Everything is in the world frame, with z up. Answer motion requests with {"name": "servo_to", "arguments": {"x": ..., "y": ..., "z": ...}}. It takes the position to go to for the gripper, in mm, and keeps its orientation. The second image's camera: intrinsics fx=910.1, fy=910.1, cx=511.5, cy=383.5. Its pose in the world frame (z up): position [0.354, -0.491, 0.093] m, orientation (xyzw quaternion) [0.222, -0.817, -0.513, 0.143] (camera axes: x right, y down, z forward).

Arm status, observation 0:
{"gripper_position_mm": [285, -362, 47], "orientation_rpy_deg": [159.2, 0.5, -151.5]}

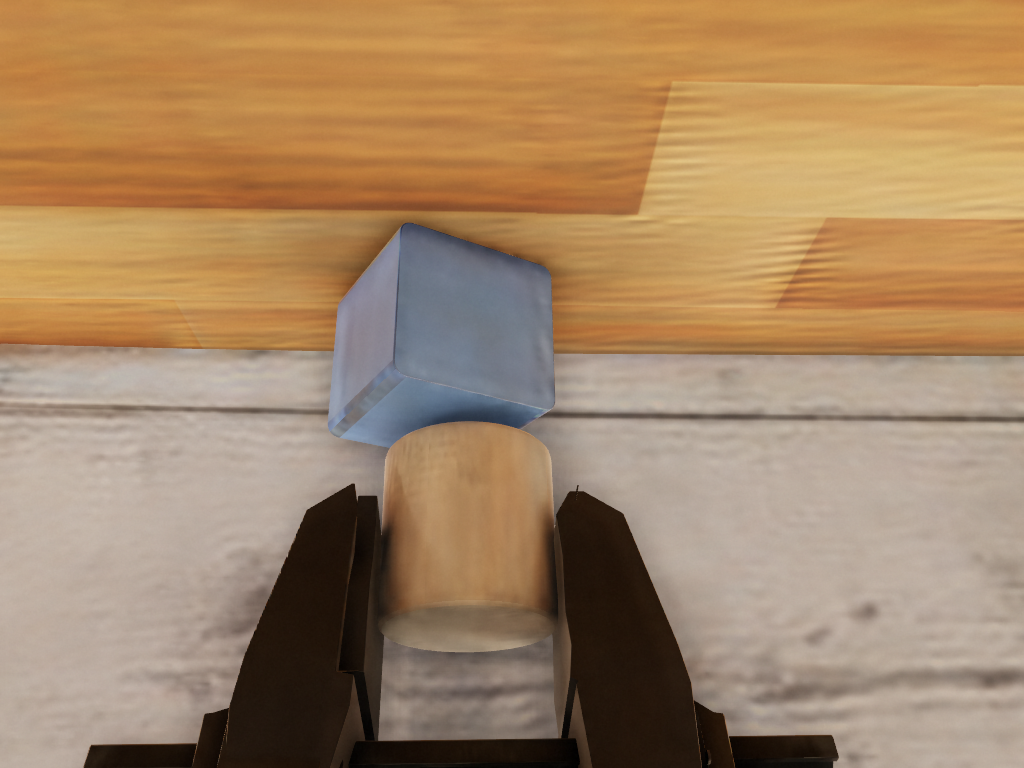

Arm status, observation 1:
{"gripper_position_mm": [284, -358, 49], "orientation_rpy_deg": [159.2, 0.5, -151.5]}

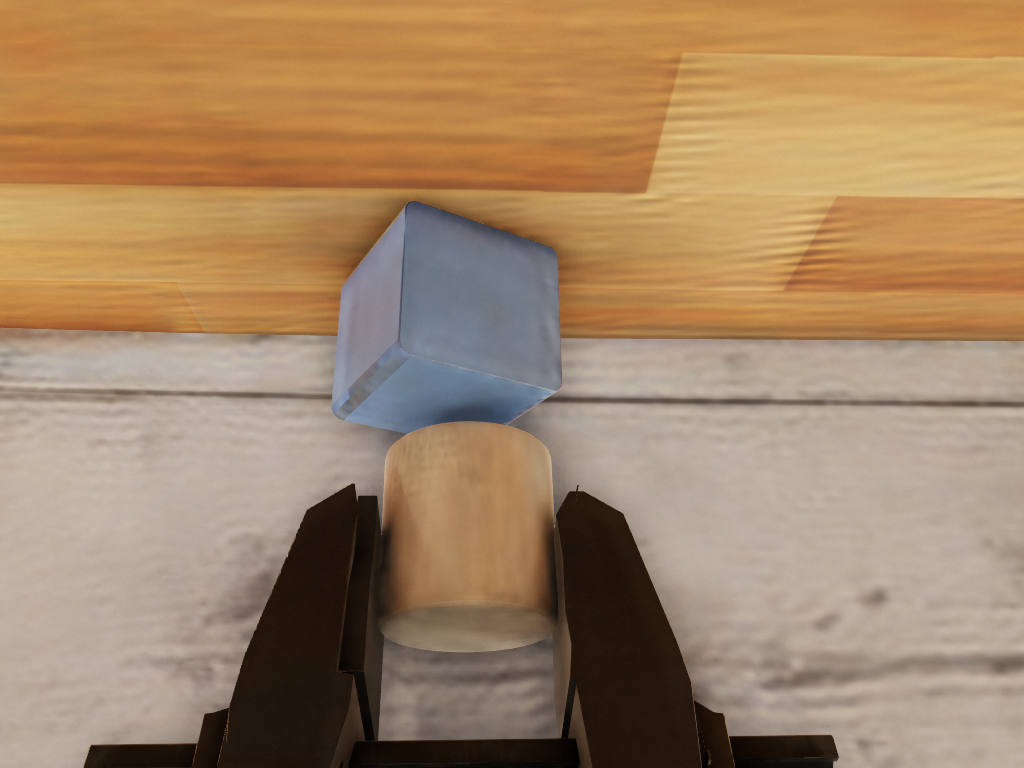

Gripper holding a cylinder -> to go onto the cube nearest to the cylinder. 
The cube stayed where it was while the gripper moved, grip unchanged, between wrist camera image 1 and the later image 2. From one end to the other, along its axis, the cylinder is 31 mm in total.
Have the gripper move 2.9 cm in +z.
{"name": "servo_to", "arguments": {"x": 284, "y": -358, "z": 78}}
